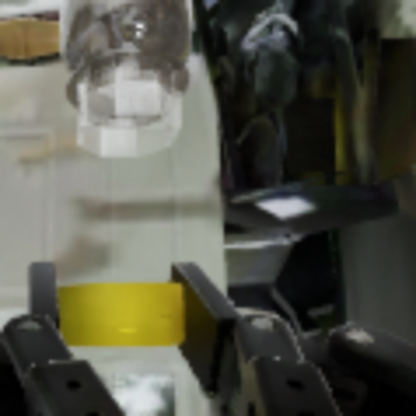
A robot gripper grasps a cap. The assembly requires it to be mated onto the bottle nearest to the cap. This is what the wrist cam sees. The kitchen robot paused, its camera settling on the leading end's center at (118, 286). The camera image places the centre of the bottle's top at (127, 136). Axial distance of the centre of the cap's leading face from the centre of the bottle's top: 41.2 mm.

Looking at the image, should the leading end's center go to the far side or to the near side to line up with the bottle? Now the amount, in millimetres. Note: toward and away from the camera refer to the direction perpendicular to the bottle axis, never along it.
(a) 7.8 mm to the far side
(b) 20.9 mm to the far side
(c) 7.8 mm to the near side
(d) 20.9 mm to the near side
c
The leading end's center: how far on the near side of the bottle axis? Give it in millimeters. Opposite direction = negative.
-7.8
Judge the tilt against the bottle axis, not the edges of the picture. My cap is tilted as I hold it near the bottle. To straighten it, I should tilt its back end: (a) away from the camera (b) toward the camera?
b
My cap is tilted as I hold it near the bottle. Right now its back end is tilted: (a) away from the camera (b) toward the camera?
a
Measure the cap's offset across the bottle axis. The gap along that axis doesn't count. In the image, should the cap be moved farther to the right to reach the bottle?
Yes
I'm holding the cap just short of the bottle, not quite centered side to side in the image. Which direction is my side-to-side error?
Leftward.
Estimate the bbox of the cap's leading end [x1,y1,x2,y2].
[56, 281, 182, 289]
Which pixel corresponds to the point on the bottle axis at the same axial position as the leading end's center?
(130, 279)
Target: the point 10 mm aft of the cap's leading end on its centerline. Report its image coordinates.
(119, 322)
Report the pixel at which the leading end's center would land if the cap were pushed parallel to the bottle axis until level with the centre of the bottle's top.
(116, 149)
